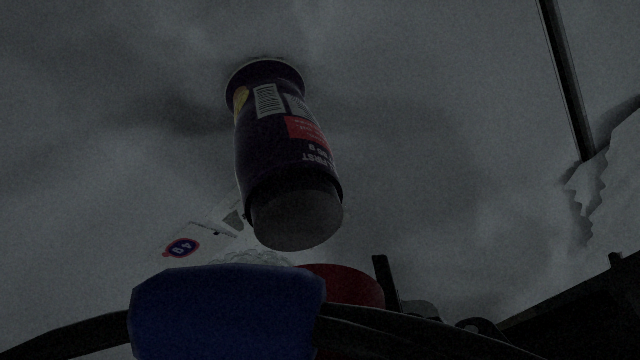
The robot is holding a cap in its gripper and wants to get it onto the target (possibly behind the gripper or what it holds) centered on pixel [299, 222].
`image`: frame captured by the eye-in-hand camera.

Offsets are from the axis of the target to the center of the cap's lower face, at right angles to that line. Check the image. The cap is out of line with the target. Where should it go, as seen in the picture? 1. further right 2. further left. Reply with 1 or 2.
1
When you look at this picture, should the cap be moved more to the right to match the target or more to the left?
right
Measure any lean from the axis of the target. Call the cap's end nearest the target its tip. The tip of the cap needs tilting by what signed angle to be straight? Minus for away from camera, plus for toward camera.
+1.8°
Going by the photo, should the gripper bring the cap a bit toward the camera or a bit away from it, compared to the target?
A bit away from the camera, 13.0 mm.
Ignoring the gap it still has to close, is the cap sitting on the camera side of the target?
Yes
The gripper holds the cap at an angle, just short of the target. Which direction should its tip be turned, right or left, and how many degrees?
Left, 9.6 degrees
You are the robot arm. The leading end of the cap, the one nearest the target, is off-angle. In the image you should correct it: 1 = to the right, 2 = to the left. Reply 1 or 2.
2
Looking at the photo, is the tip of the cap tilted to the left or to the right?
To the right.
